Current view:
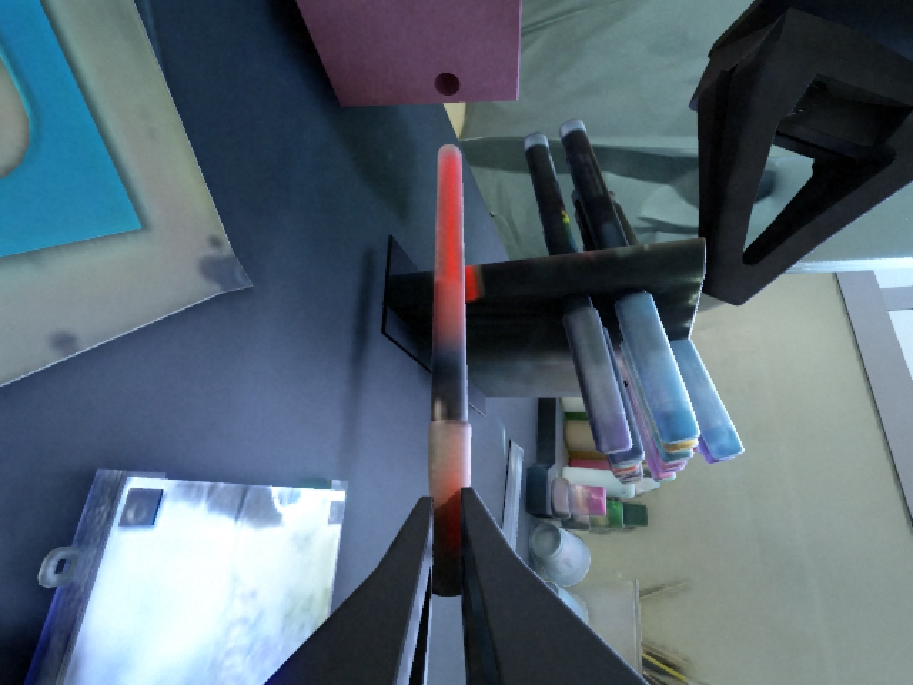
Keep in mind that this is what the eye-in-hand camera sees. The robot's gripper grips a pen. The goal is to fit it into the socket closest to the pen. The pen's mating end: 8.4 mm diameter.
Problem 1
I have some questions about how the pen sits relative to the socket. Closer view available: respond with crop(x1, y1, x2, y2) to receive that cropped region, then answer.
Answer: crop(370, 20, 570, 220)
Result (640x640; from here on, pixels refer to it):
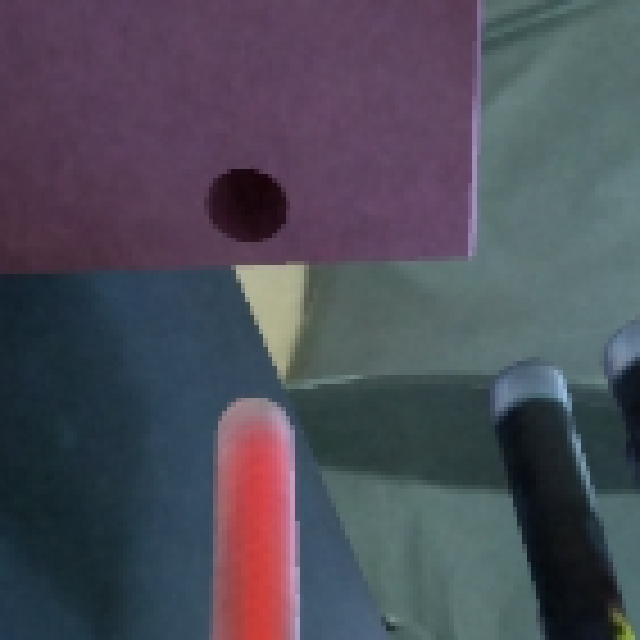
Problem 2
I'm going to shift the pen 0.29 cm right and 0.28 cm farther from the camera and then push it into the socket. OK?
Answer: No. That move goes the wrong way. Swing the pen's tail end 4 degrees left, pivoting on its leading end. Shift the pen 0.29 cm left and 0.28 cm farther from the camera. Then push it straight in.
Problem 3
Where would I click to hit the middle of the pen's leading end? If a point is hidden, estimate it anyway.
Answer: (254, 417)
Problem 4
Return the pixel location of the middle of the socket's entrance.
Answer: (247, 206)
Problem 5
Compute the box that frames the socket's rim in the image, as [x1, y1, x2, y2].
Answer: [205, 168, 289, 241]
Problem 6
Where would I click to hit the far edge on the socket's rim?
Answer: (244, 242)
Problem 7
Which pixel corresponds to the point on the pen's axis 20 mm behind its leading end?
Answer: (254, 581)
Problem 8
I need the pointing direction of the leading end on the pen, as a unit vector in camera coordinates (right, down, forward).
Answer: [0.00, -0.95, 0.32]
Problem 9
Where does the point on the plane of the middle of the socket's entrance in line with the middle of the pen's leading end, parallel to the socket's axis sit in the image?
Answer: (275, 188)
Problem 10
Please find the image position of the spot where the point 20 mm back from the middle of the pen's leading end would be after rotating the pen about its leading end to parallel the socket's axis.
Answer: (240, 582)
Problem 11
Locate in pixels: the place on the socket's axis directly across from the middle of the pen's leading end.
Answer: (225, 433)
